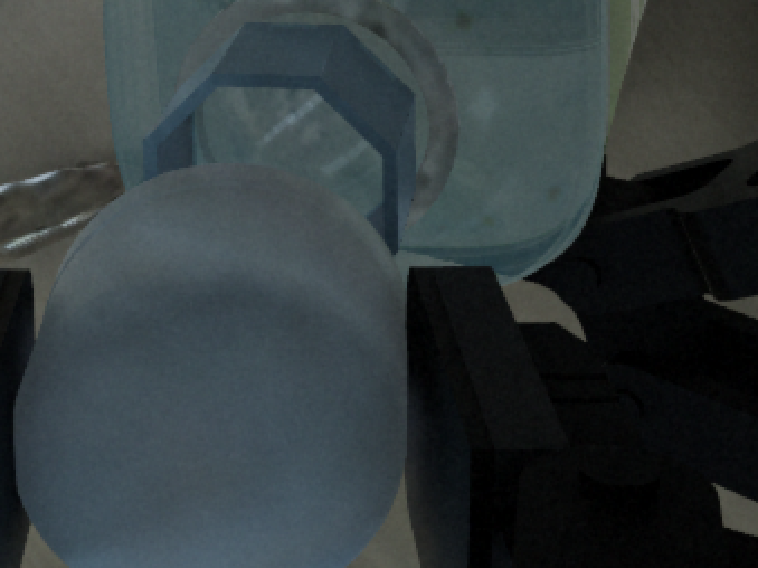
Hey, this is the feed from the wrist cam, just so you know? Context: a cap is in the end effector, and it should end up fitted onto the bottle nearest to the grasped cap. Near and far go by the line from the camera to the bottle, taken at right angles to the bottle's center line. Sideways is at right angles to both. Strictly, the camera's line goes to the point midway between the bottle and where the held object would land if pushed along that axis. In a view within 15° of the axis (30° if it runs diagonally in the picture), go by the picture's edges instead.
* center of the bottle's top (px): (270, 196)
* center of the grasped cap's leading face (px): (228, 326)
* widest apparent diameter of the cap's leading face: 361 px
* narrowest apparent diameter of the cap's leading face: 319 px
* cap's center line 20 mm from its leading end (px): (229, 455)
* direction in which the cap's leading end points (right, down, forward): [-0.01, -0.30, 0.96]
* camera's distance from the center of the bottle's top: 18.3 cm
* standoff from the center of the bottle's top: 21.8 mm
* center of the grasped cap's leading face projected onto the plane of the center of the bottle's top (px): (271, 226)
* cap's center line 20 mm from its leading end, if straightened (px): (177, 443)
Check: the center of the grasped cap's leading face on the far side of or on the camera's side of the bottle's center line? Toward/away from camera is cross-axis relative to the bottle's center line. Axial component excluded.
far side
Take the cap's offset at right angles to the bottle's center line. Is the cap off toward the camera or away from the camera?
away from the camera
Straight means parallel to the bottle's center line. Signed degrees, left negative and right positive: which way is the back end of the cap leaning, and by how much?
+12°
